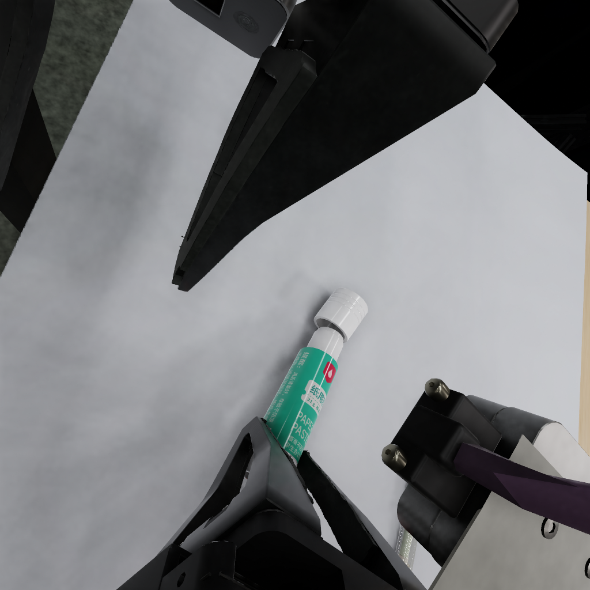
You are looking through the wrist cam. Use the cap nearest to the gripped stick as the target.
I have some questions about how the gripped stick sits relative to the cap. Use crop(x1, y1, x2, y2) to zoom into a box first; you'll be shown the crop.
crop(240, 270, 400, 430)
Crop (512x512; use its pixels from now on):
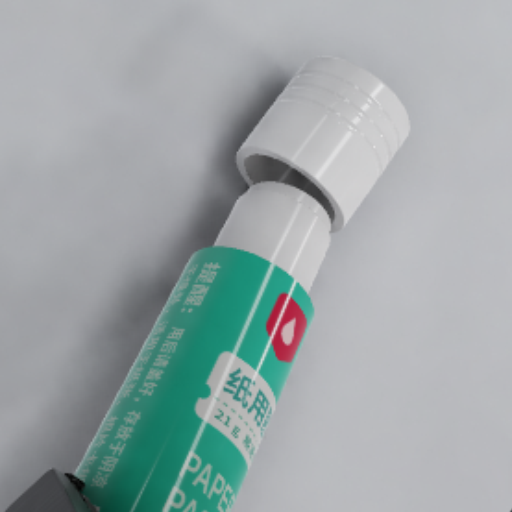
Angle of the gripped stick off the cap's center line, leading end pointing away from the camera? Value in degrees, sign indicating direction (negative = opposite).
13
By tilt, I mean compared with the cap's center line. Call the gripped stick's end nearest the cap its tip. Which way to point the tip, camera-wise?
Toward the camera.
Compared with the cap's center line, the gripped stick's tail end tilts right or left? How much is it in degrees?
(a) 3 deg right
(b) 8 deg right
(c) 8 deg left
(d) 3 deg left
b
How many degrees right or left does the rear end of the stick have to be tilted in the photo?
8° left.
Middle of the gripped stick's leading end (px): (287, 212)
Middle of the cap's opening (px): (288, 190)
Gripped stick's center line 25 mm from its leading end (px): (237, 316)
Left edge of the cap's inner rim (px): (244, 159)
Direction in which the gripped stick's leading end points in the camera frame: [0.42, -0.67, 0.61]
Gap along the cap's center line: 3.5 mm
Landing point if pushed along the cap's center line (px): (297, 198)
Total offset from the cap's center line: 2.3 mm
